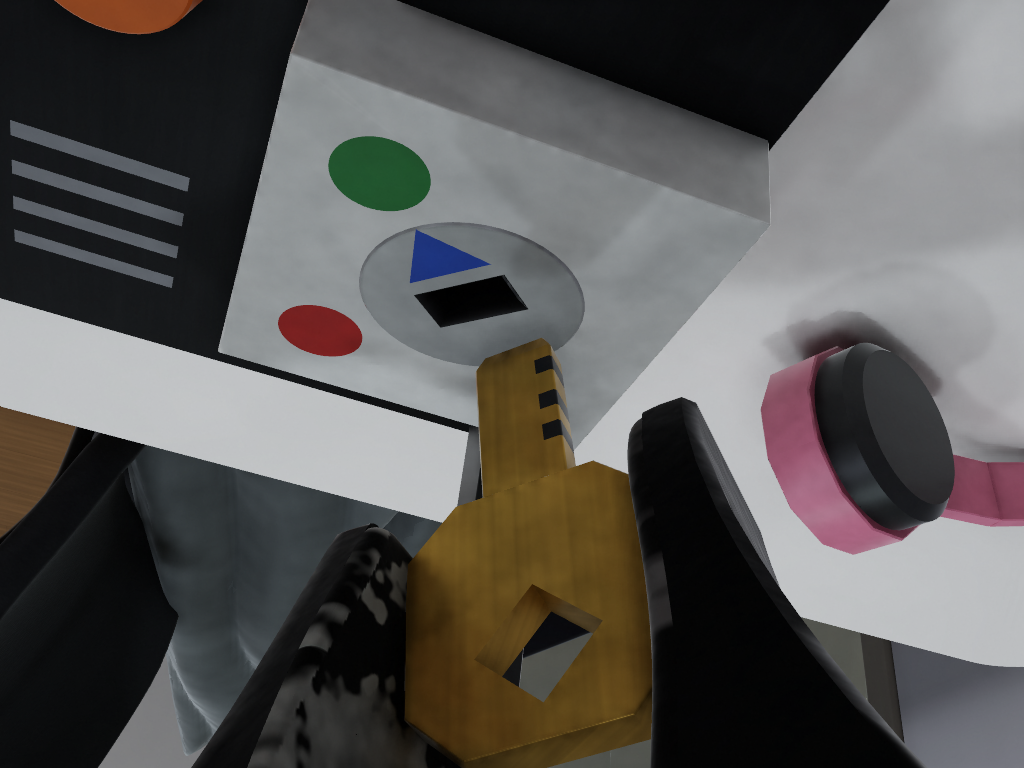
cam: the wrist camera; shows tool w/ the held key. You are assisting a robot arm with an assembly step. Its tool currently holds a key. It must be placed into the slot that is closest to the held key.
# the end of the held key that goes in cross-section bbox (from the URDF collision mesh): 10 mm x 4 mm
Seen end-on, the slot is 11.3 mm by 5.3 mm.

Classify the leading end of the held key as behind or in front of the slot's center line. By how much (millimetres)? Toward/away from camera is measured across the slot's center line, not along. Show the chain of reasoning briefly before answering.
Leading end at (516, 352), slot at (471, 302)
Gap along the axis ≈ 9.4 mm
Pushed straight in, it lands at (524, 294)
Its miss has a component of 15.6 px toward the viewer
Scale that way ≈ 4.75 px/mm
Offset = 15.6 / 4.75 = 3.3 mm
Answer: 3.3 mm in front

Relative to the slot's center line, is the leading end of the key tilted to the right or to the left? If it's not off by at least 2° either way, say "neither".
left

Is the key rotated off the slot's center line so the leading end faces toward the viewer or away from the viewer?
away
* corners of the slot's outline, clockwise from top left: (420, 297), (501, 278), (522, 307), (442, 323)
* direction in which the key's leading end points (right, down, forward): [-0.06, -0.67, 0.74]
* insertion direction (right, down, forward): [0.11, -0.82, 0.56]
